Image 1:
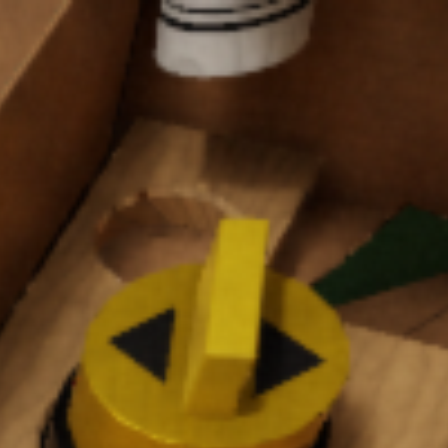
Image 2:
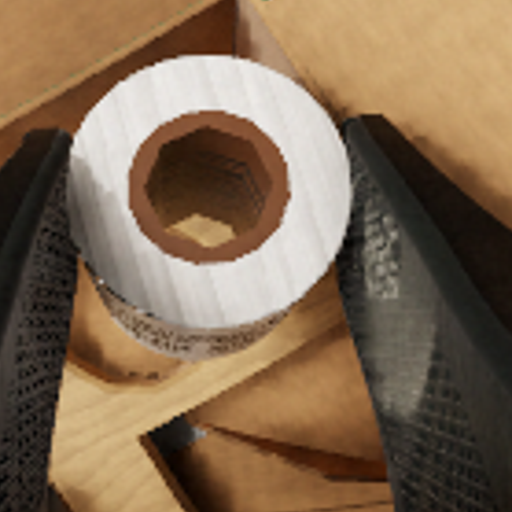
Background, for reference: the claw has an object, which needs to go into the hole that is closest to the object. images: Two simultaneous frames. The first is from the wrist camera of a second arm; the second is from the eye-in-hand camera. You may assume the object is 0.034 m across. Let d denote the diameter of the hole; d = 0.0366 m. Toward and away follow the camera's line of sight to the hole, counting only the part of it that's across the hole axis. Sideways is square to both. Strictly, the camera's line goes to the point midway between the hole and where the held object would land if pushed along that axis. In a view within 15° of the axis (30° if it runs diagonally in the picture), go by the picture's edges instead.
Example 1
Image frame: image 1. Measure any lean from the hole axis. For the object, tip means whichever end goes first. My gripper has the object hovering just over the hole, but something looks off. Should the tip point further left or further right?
Further left.

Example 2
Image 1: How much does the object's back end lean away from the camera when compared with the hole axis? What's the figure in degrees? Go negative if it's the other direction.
12

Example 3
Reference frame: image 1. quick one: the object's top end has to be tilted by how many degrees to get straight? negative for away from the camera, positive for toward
+12°

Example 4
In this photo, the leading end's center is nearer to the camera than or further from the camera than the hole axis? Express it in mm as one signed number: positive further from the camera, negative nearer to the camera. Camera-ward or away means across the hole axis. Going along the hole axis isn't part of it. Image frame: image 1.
19

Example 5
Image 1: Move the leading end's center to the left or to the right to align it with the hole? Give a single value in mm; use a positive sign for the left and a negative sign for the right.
1

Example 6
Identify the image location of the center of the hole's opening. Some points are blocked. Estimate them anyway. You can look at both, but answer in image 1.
[169, 238]

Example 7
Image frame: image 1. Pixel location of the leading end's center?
[230, 46]

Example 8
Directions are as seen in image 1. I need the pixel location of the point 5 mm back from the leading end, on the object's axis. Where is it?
[233, 24]

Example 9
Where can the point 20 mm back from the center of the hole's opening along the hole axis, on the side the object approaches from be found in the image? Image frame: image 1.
[188, 174]

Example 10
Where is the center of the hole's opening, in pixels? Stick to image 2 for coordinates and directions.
[131, 302]

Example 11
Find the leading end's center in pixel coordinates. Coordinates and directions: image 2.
[198, 259]

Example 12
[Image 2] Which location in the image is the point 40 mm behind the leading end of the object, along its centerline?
[207, 198]

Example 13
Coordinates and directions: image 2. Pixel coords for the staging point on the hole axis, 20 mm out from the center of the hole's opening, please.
[121, 313]

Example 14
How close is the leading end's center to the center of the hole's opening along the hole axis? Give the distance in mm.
41 mm

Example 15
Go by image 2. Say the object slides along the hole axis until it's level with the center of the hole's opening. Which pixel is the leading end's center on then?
[203, 246]

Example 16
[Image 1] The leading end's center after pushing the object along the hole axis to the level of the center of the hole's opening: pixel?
[186, 190]

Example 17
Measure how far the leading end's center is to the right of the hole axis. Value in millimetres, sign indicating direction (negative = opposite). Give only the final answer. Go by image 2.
15
